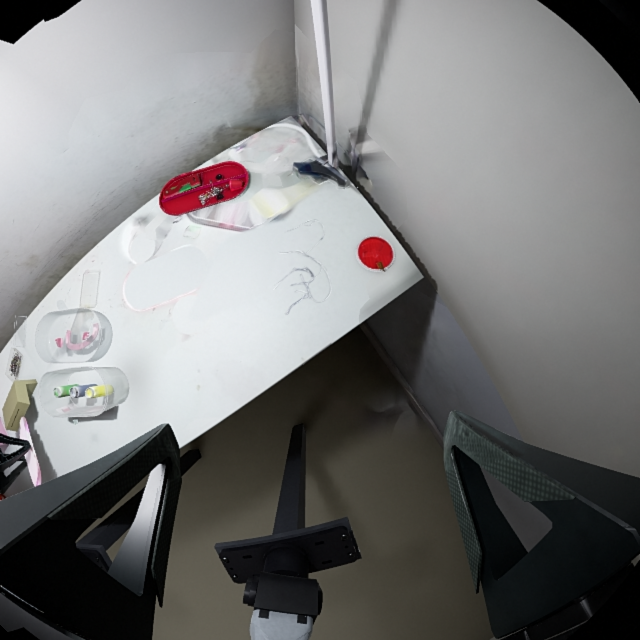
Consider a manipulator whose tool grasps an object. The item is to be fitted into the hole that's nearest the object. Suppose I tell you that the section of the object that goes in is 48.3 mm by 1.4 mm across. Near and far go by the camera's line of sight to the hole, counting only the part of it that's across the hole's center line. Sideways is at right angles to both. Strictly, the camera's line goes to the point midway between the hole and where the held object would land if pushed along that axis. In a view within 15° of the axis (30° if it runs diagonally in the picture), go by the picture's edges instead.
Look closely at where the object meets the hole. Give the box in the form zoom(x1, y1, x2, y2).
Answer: zoom(0, 360, 140, 500)
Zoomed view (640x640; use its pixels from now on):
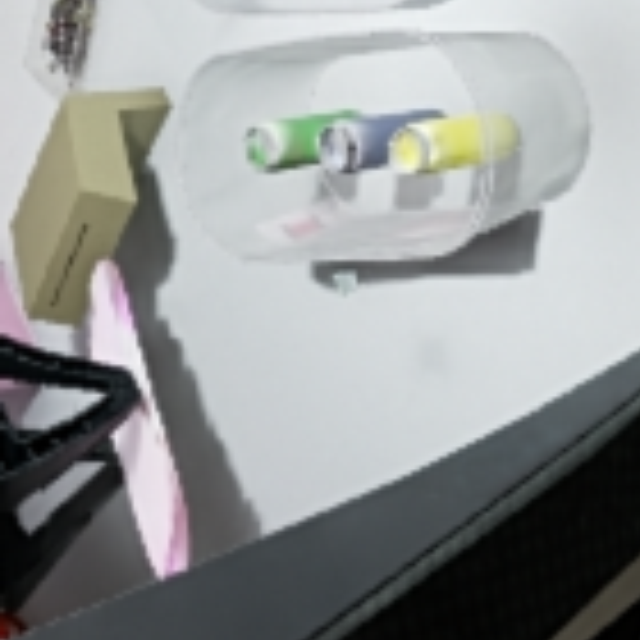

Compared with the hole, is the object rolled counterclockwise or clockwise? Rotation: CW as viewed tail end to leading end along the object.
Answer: counterclockwise

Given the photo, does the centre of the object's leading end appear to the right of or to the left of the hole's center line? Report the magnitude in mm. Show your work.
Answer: Leading end at (94, 273), hole at (68, 265)
Gap along the axis ≈ 2.8 mm
Pushed straight in, it lands at (93, 268)
Its miss has a component of 23.7 px right
Scale that way ≈ 2.27 px/mm
Offset = 23.7 / 2.27 = 10.4 mm
So: right, 10.4 mm

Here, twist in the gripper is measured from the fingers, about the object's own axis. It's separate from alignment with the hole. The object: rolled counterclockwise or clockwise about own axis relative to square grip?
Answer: clockwise

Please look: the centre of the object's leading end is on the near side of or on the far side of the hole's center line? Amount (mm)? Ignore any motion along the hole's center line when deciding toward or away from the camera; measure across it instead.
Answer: Can't tell exactly from this view: probably between 3.0 mm to the near side and 9.0 mm to the far side. I'd look again from closer, or from another side.

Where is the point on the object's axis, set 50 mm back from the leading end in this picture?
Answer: (121, 382)

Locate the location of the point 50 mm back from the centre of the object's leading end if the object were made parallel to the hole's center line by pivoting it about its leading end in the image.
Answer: (122, 381)
